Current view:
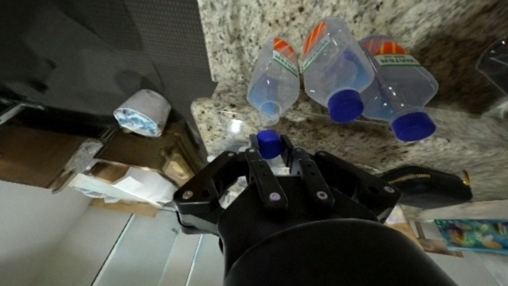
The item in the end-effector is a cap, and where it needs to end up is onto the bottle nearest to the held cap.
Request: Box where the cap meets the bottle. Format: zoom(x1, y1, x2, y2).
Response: zoom(200, 80, 300, 180)
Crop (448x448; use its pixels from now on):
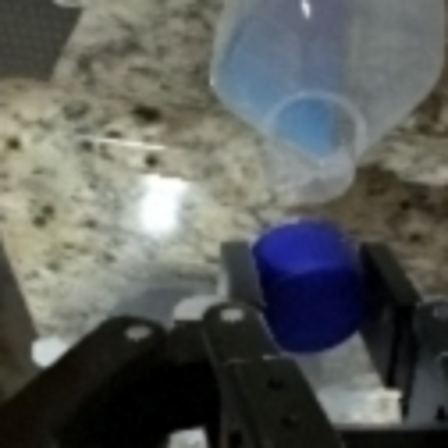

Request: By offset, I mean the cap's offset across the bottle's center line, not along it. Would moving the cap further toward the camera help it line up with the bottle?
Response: Yes

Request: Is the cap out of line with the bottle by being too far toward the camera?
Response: No

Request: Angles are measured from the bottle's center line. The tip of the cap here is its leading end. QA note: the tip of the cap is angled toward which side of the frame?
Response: Left

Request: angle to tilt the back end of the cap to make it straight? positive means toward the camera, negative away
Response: -17°

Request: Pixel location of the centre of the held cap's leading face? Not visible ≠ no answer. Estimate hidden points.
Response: x=300, y=269

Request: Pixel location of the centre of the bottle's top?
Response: x=307, y=172

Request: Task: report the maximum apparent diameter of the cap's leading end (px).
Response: 118

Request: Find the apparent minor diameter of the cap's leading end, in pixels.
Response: 91

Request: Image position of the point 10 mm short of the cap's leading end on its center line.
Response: x=305, y=293

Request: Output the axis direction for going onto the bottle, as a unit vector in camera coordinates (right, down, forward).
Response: [0.14, -0.81, 0.57]

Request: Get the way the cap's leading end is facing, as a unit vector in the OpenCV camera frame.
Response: [-0.06, -0.62, 0.78]

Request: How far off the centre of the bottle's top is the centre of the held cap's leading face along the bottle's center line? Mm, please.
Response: 26.4 mm

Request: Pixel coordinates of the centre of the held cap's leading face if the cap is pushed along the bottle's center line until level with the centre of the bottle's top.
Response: x=308, y=195
